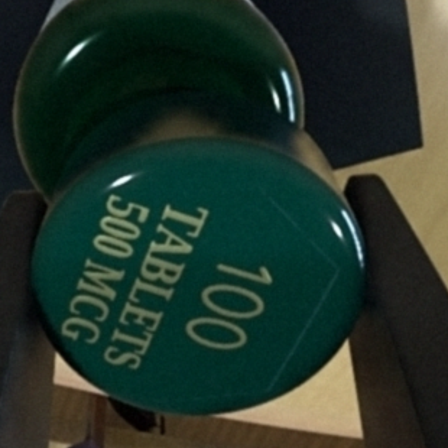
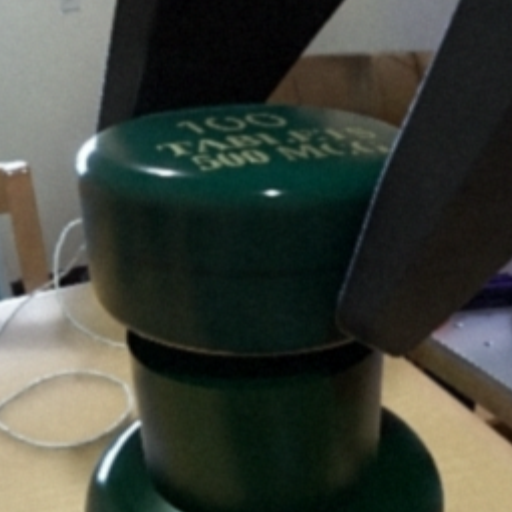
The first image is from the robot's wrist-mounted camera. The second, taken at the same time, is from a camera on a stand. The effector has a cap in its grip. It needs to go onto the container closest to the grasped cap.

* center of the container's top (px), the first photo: (168, 191)
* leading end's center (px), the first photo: (196, 225)
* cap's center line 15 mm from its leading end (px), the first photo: (199, 289)
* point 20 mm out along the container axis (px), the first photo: (178, 271)
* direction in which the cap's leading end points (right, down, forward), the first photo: [0.02, -0.41, 0.91]
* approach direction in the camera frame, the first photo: [-0.05, -0.40, 0.91]
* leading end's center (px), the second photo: (252, 274)
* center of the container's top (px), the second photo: (254, 321)
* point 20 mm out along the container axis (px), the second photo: (244, 157)
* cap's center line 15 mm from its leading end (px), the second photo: (252, 156)
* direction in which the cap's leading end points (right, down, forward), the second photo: [0.03, 0.85, 0.52]
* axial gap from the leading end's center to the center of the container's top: 4.2 mm
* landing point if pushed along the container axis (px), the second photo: (254, 304)
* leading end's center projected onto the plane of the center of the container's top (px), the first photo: (194, 211)
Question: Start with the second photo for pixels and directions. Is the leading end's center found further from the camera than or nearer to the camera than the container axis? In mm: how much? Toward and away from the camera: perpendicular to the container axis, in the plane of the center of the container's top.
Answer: further, 4.8 mm
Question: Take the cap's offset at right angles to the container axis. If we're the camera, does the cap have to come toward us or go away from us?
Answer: toward us
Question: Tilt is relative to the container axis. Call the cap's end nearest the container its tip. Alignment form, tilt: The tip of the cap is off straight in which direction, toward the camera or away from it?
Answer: The tip is off straight by 3° away from the camera.
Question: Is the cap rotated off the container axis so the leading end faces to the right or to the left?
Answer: left
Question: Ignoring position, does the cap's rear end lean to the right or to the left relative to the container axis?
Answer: right
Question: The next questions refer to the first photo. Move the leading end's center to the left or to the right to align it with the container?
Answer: left
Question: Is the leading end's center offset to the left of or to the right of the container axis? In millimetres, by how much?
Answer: right, 3.2 mm
